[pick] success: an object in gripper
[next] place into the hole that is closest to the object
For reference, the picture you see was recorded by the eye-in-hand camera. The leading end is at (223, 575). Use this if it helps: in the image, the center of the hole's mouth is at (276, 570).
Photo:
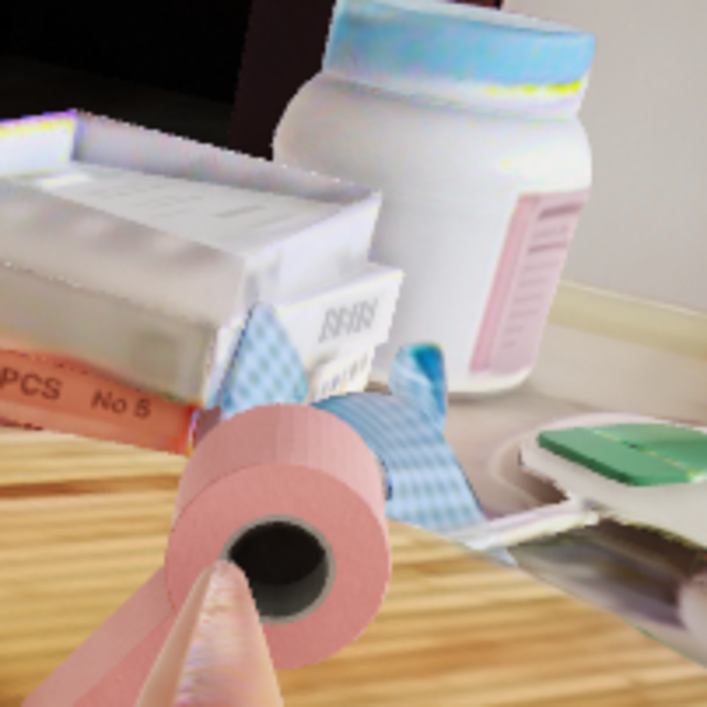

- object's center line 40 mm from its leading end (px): (209, 703)
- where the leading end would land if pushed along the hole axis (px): (226, 549)
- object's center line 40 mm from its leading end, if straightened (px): (208, 705)
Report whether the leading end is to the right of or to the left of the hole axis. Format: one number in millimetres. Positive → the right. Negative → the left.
-7.6
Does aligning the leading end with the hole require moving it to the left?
no
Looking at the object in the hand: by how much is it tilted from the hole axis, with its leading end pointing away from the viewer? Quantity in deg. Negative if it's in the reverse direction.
0
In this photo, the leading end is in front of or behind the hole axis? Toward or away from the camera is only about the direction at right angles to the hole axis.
in front
